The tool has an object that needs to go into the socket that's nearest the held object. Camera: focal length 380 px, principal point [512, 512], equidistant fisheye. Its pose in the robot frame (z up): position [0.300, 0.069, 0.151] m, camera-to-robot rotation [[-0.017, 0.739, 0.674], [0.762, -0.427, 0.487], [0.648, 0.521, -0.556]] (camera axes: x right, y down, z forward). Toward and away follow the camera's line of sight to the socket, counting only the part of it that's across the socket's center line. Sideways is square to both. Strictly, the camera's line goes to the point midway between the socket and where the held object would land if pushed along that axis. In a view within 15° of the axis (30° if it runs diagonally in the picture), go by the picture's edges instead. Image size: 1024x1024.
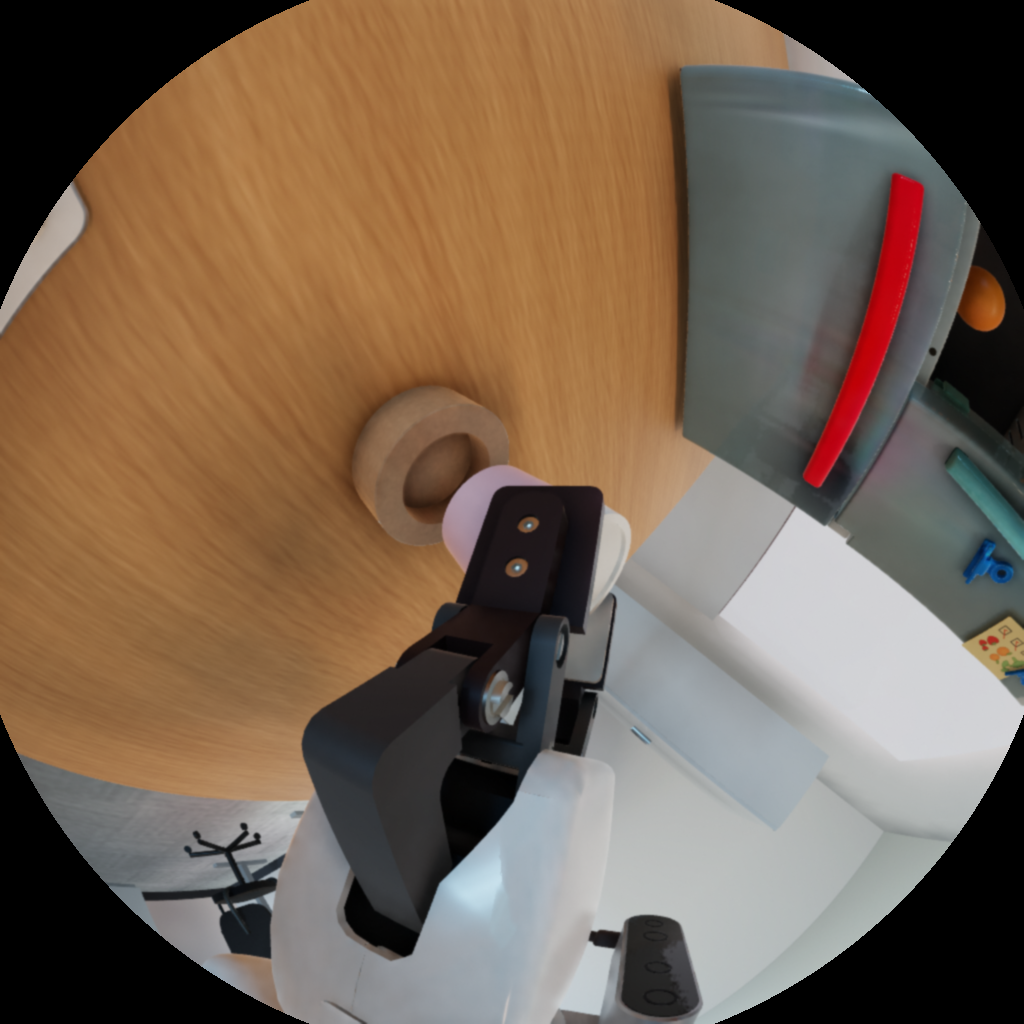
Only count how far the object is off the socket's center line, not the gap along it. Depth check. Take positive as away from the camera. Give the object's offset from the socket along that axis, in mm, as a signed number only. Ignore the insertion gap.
-2
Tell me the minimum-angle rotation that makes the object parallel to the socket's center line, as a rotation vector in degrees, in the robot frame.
[-3, 5, 0]
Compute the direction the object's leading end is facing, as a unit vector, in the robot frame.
[0.08, 0.05, -1.00]
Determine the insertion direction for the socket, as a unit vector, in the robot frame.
[0.00, 0.00, -1.00]
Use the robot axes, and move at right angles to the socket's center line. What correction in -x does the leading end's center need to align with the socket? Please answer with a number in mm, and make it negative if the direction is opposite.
-2
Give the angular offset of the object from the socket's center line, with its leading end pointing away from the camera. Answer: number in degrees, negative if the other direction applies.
6
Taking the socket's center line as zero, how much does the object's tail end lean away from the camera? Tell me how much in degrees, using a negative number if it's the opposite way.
-6
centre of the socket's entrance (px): [448, 480]
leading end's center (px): [489, 514]
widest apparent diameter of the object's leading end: 108 px
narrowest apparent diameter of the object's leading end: 72 px
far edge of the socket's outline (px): [473, 501]
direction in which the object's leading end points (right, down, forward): [-0.61, -0.48, 0.63]
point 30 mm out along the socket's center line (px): [488, 514]
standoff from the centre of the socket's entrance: 32 mm
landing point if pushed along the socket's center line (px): [446, 477]
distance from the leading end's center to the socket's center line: 2 mm
